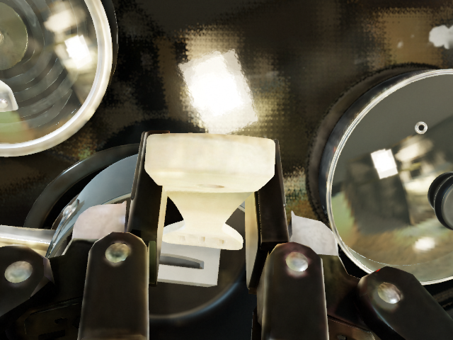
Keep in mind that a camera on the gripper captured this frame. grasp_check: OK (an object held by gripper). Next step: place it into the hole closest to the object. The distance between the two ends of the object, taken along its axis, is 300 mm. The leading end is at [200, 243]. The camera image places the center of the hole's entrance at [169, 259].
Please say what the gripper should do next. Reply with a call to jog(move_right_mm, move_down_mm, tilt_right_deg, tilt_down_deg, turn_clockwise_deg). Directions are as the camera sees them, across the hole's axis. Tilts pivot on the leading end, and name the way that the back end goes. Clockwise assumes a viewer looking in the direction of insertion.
jog(-23.7, 13.1, 9, -3, 0)
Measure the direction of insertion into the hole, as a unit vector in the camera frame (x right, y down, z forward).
[-0.21, 0.26, 0.94]
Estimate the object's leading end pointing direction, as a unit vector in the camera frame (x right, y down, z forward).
[-0.06, 0.21, 0.98]
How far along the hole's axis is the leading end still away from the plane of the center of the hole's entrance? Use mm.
Can't tell exactly when looking along the axis: about 0 to 33 mm. A look from the side would settle it.
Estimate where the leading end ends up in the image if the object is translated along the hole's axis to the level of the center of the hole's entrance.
[200, 243]
